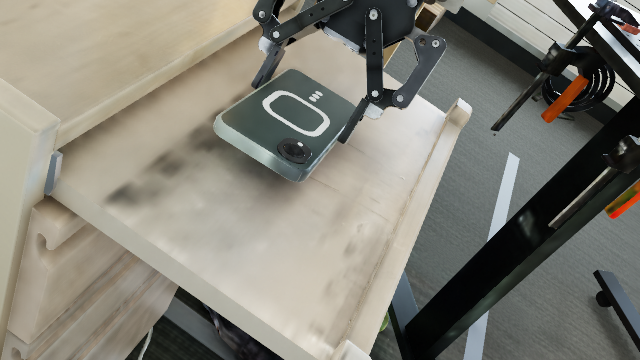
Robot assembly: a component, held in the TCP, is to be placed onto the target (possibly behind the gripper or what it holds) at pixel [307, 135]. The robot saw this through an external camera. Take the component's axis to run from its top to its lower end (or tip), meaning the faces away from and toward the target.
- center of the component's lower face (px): (292, 123)
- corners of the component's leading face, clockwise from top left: (206, 130), (286, 75), (357, 118), (299, 188)
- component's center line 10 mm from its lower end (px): (297, 113)
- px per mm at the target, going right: 1.2
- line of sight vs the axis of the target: 55°
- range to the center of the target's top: 47.2 cm
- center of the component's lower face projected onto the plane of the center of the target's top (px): (284, 137)
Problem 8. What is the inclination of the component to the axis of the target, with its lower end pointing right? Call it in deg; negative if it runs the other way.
3
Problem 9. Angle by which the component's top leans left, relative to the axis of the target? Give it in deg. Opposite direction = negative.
3
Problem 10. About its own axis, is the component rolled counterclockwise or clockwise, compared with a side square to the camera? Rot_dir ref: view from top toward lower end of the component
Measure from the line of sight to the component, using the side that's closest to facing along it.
clockwise
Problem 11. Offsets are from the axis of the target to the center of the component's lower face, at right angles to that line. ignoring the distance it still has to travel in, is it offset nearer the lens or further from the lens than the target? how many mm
nearer the lens, 18.9 mm
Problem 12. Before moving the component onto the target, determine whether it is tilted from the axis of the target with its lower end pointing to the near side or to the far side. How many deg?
near side, 7°
